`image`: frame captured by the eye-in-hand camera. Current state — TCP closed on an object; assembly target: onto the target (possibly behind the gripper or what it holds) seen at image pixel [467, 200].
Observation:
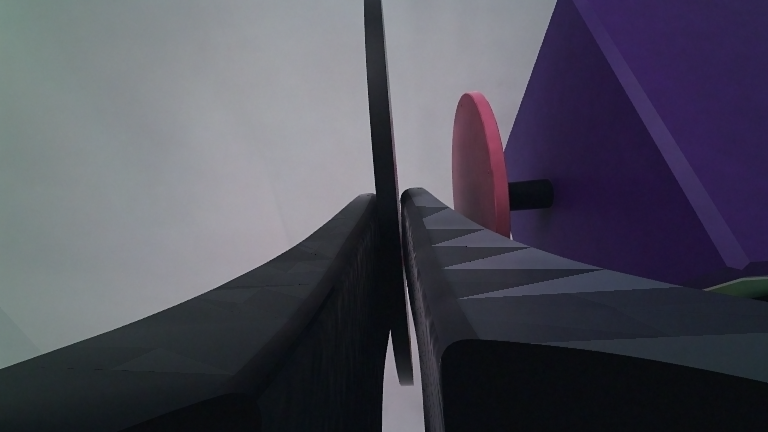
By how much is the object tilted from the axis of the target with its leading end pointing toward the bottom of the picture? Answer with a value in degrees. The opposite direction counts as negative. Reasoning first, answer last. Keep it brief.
Leading end at [398, 191]
10 mm back along its center line: [375, 193]
If it were straight, that would be at [375, 193]
The difference has a component of 0.1 px toward the top of the picture
At about 2.25 px/mm, that's 0.1 / 2.25 = 0.0 mm
Its back end leans asin(0.0 / 10) = 0° that way
Answer: 0
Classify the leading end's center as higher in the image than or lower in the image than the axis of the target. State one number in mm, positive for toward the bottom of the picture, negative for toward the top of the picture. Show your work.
Leading end at [398, 191], target at [467, 200]
Gap along the axis ≈ 28.6 mm
Pushed straight on, it lands at [463, 185]
Its miss has a component of 14.9 px toward the top of the picture
Scale that way ≈ 2.35 px/mm
Offset = 14.9 / 2.35 = 6.3 mm
Answer: -6.3
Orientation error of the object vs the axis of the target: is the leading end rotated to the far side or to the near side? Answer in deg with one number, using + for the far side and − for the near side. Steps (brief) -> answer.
If it were straight, the object would be seen about 92° from end-on
It's seen about 90° from end-on
Its back end leans 92 - 90 = 2° to the near side, so its leading end points to the far side
Answer: +2
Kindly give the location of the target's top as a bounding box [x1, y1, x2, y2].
[451, 91, 496, 304]
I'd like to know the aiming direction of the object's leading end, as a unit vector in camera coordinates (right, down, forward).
[0.99, -0.08, -0.06]
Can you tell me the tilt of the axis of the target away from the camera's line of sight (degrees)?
80
